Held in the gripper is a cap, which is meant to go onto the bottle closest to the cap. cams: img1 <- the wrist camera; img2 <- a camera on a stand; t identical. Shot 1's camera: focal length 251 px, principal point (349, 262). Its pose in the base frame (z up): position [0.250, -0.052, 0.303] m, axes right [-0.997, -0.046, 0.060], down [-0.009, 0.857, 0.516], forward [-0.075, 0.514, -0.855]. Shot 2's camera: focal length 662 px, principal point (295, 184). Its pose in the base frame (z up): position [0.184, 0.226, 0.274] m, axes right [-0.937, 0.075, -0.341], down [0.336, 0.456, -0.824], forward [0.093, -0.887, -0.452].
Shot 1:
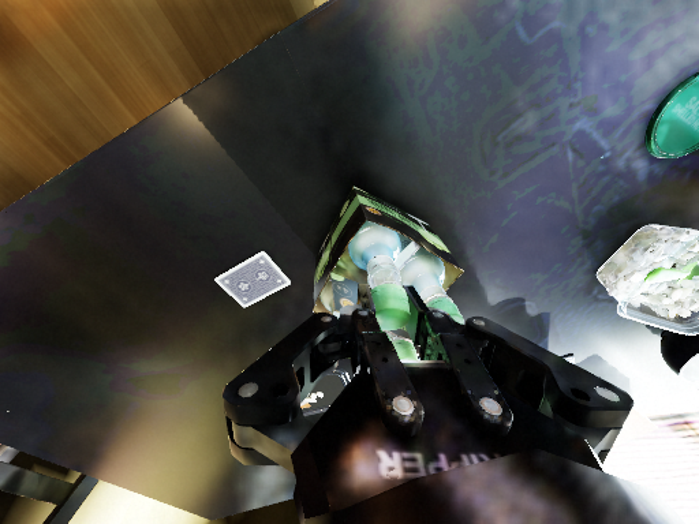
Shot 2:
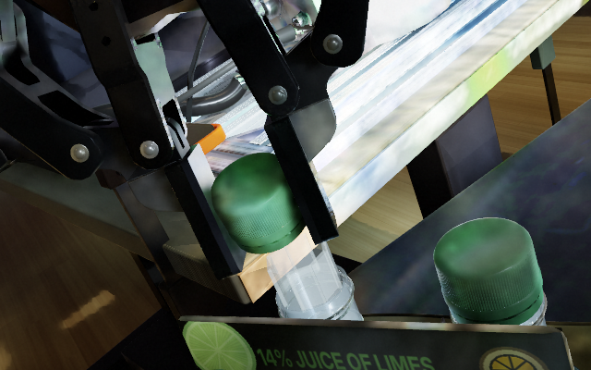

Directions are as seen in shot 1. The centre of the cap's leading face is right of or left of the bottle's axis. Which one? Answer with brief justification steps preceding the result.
Leading end at (386, 295), bottle at (388, 292)
Gap along the axis ≈ 10.3 mm
Pushed straight on, it lands at (384, 286)
Its miss has a component of 2.7 px left
Scale that way ≈ 1.44 px/mm
Offset = 2.7 / 1.44 = 1.9 mm
Final answer: Left
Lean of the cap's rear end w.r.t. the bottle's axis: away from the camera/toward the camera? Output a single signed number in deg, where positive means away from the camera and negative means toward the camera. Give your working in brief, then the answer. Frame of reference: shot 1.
If it were straight, the cap would be seen about 40° from end-on
It's seen about 52° from end-on
Its rear end leans 52 - 40 = 12° away from the camera, so its leading end points toward the camera
Final answer: 12
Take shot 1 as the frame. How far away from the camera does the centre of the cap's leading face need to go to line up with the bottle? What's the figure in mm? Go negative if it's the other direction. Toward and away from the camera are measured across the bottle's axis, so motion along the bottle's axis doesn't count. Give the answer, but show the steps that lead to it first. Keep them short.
Shot 1: leading end at (386, 295), bottle at (388, 292)
Shot 2: leading end at (271, 222), bottle at (296, 253)
Let g be the gap along the axis, d the offset away from shot 1's camera, and s the offset to the right in shot 1
s ≈ -1.9 mm
In shot 1 it looks 1.8 mm out along the axis: 0.64 g + 0.77 d + 0.01 s = 1.8
In shot 2 it looks 11.8 mm out along the axis: 0.84 g - 0.52 d + 0.11 s = 11.8
Solving: g = 10.4 mm, d = -6.3 mm
Final answer: 6.3
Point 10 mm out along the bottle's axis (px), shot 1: (391, 301)
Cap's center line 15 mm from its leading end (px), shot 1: (389, 315)
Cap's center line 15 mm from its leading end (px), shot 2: (252, 189)
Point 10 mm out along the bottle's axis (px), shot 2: (284, 227)
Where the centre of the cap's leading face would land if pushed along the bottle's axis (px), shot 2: (283, 248)
